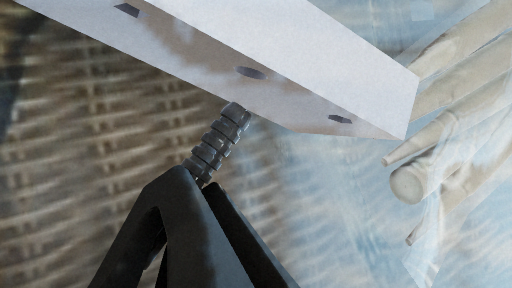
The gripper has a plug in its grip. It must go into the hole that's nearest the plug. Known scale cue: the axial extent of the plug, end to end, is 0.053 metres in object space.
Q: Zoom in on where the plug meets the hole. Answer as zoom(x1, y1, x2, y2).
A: zoom(150, 30, 350, 230)
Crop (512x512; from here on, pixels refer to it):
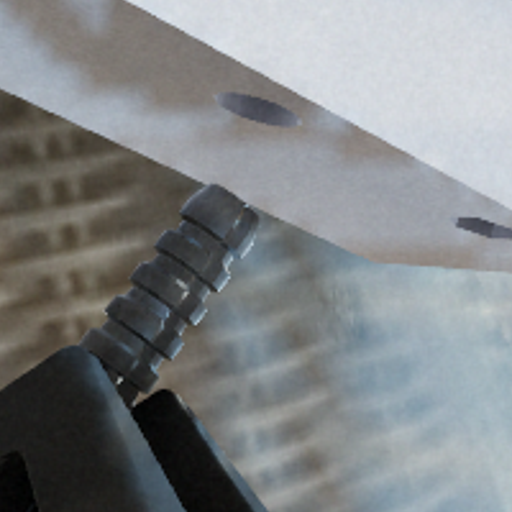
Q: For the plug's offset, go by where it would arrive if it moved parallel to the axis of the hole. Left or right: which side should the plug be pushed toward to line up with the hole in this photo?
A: left
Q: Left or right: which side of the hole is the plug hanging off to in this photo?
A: right
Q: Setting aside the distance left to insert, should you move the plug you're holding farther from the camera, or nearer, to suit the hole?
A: Nearer
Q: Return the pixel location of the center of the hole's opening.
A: [257, 110]
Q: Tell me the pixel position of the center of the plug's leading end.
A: [236, 200]
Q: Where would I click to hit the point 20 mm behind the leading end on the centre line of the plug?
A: [132, 343]
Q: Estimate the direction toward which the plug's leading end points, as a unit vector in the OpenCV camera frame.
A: [0.58, -0.80, 0.14]
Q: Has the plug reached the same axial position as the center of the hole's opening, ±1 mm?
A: No
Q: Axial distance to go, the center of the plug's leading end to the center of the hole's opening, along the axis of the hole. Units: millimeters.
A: 10 mm
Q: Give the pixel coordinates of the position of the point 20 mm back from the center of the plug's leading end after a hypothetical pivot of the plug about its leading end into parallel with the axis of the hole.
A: [186, 369]
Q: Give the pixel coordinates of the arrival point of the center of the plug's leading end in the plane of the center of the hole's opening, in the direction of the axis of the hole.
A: [261, 117]
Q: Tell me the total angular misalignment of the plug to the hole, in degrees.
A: 19°
